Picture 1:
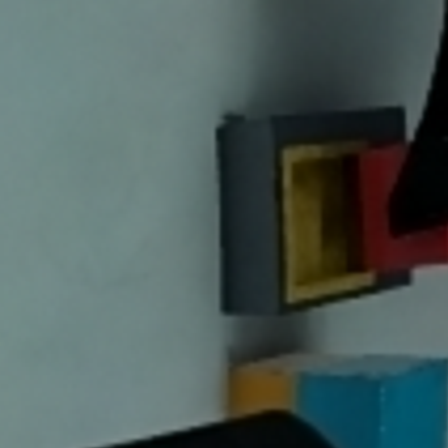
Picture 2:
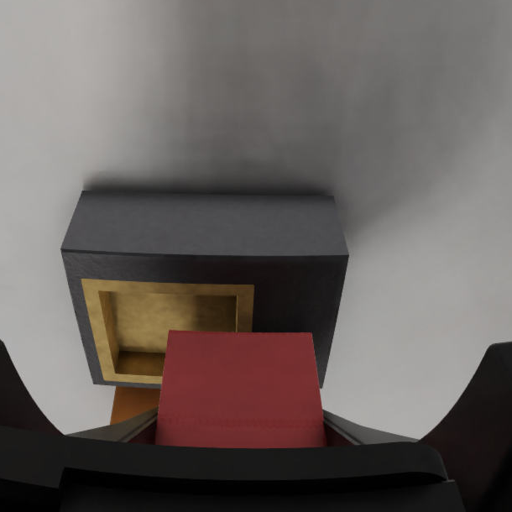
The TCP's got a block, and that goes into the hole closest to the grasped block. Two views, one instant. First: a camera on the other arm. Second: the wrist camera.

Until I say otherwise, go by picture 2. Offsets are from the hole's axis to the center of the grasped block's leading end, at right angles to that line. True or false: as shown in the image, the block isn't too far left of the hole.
True

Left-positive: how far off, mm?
-21.3 mm

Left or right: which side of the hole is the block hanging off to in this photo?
right

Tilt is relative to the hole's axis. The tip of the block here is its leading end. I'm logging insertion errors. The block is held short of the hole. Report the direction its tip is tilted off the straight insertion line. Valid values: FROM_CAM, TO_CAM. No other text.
FROM_CAM

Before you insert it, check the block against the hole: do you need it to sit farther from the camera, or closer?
Farther

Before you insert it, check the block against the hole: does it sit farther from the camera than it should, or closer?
Closer

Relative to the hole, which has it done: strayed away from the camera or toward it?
toward
